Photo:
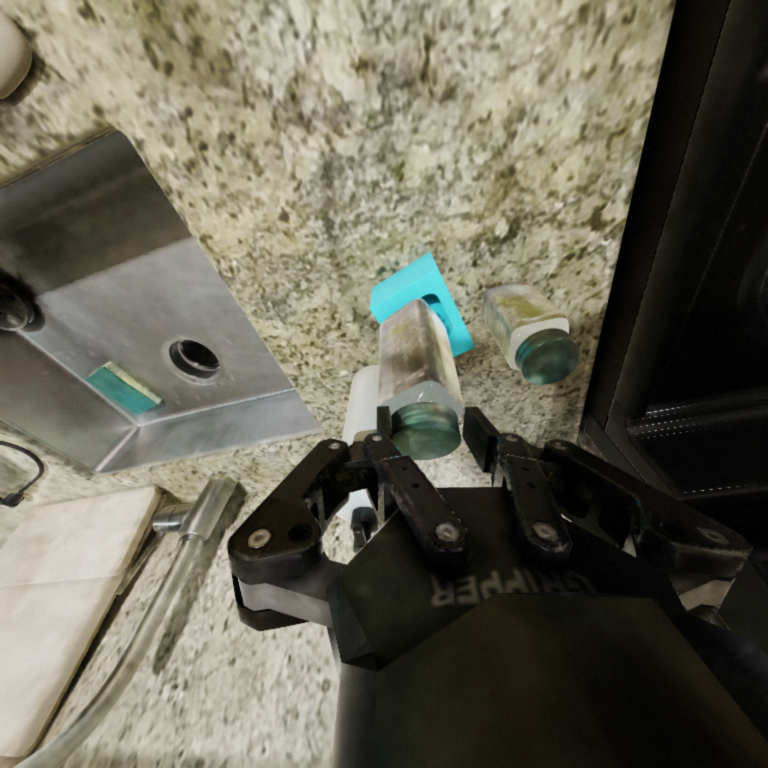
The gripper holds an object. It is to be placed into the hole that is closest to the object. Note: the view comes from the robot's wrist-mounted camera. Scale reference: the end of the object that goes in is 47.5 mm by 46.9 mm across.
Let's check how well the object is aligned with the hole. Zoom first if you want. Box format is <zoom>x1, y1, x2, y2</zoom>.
<zoom>260, 220, 570, 530</zoom>
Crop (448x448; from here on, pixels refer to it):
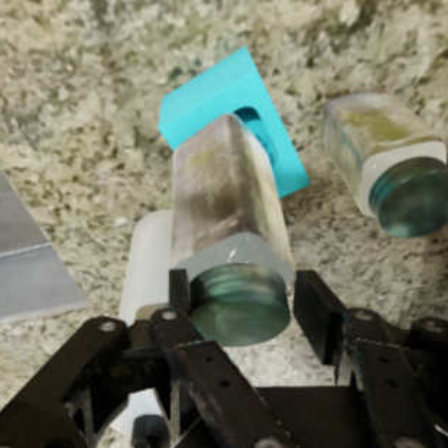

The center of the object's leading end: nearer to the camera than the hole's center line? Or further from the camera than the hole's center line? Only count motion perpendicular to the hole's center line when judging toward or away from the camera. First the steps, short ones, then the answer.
Leading end at [220, 153], hole at [234, 151]
Gap along the axis ≈ 16.6 mm
Pushed straight in, it lands at [219, 141]
Its miss has a component of 12.2 px nearer to the camera
Scale that way ≈ 1.4 px/mm
Offset = 12.2 / 1.4 = 8.7 mm
Final answer: nearer

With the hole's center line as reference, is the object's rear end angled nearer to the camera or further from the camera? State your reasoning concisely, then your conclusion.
If it were straight, the object would be seen about 28° from end-on
It's seen about 37° from end-on
Its rear end leans 37 - 28 = 9° further from the camera, so its leading end points nearer to the camera
Final answer: further

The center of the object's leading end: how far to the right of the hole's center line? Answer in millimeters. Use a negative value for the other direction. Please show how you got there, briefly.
Leading end at [220, 153], hole at [234, 151]
Gap along the axis ≈ 16.6 mm
Pushed straight in, it lands at [219, 141]
Its miss has a component of 13.4 px to the left
Scale that way ≈ 1.56 px/mm
Offset = 13.4 / 1.56 = 8.6 mm
Final answer: -8.6

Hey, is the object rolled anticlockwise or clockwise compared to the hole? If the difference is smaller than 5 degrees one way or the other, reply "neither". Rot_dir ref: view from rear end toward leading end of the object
anticlockwise

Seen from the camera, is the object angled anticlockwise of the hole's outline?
Yes
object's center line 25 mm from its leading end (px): [224, 180]
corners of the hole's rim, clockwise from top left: [183, 140], [252, 100], [283, 161], [219, 193]
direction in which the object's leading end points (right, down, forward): [-0.01, -0.74, 0.67]
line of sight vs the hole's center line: 28 degrees
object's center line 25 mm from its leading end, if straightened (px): [223, 174]
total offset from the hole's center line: 12.2 mm
